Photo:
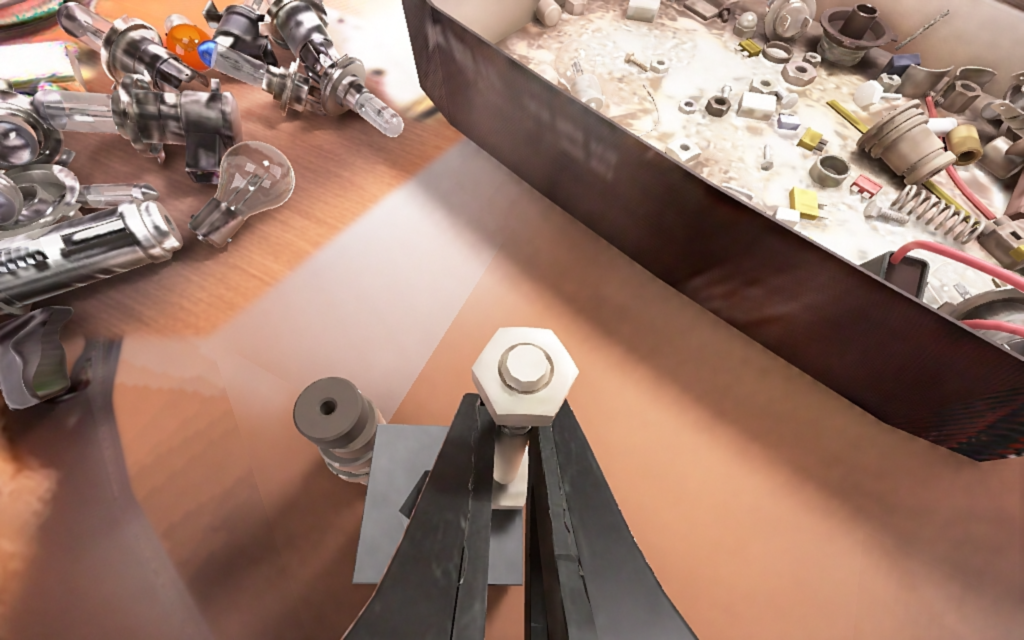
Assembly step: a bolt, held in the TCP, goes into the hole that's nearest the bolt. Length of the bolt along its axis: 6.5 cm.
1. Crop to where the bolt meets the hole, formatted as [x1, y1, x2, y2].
[240, 260, 620, 640]
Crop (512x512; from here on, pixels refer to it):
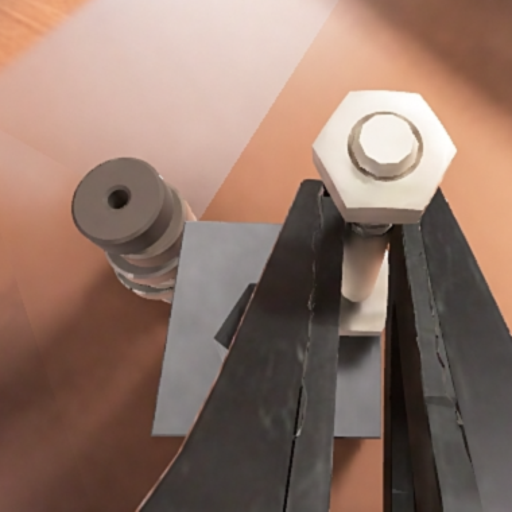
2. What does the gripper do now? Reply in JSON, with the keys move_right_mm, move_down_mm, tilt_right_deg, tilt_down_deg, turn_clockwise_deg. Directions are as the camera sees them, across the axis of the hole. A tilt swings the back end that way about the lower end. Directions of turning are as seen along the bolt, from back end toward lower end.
{"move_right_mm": -13.7, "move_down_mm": 7.9, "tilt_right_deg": 0, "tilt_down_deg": 0, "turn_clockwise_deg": 0}
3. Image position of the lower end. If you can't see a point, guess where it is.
[355, 291]
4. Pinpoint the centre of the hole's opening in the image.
[274, 339]
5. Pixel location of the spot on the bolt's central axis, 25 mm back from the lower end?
[362, 256]
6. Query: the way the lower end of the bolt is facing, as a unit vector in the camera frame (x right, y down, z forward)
[-0.06, 0.49, 0.87]
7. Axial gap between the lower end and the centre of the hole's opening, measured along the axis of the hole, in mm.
Can't tell exactly when looking along the axis: about 0 to 9 mm. A look from the side would help.
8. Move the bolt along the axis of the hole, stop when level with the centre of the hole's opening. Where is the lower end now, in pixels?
[355, 292]
